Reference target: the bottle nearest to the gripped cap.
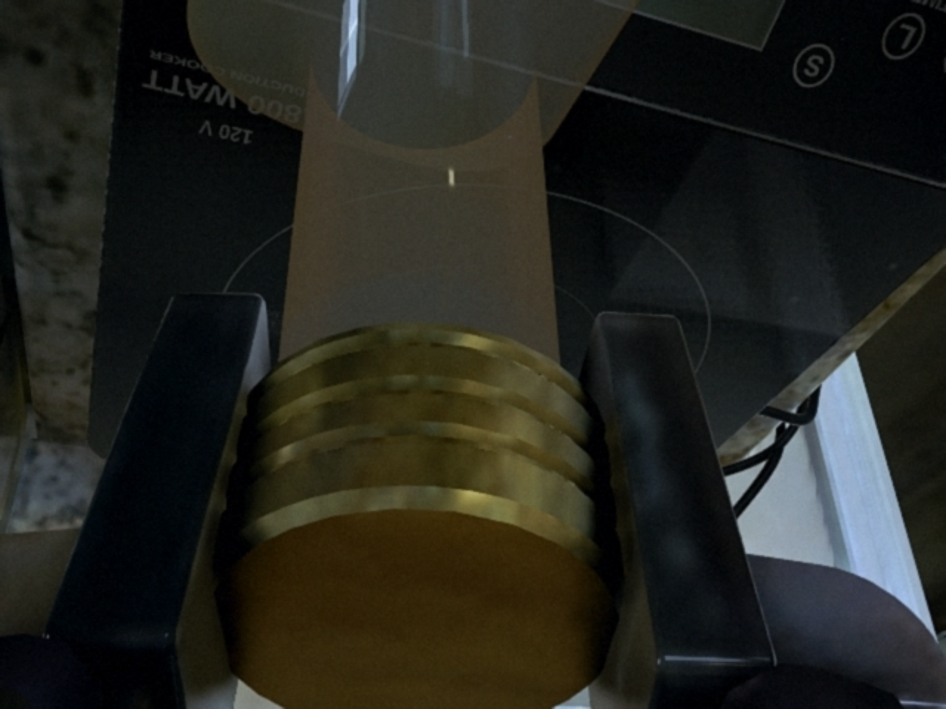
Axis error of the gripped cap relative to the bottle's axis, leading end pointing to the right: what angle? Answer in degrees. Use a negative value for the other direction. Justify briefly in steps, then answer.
Leading end at [422, 461]
10 mm back along its center line: [417, 560]
If it were straight, that would be at [421, 575]
The difference has a component of 3.3 px to the left
At about 13.08 px/mm, that's 3.3 / 13.08 = 0.3 mm
Its rear end leans asin(0.3 / 10) = 2° that way, so its leading end points to the right
Final answer: +2
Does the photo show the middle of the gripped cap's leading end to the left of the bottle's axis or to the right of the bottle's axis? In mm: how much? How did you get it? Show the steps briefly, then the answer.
Leading end at [422, 461], bottle at [419, 400]
Gap along the axis ≈ 6.3 mm
Pushed straight on, it lands at [422, 397]
Its miss has a component of 3.6 px to the right
Scale that way ≈ 11.55 px/mm
Offset = 3.6 / 11.55 = 0.3 mm
Final answer: Right, 0.3 mm
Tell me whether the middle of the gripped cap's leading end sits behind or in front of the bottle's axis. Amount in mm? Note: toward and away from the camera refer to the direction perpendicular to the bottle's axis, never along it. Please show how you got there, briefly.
Leading end at [422, 461], bottle at [419, 400]
Gap along the axis ≈ 6.3 mm
Pushed straight on, it lands at [422, 397]
Its miss has a component of 3.0 px toward the viewer
Scale that way ≈ 6.13 px/mm
Offset = 3.0 / 6.13 = 0.5 mm
Final answer: In front, 0.5 mm
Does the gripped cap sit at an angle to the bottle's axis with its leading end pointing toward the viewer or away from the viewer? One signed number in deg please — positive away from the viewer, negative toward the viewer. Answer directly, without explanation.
+13
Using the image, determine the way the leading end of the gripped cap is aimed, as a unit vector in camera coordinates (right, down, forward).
[0.00, -0.68, 0.74]
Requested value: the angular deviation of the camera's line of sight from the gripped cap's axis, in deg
49°
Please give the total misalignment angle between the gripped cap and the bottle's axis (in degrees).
13°
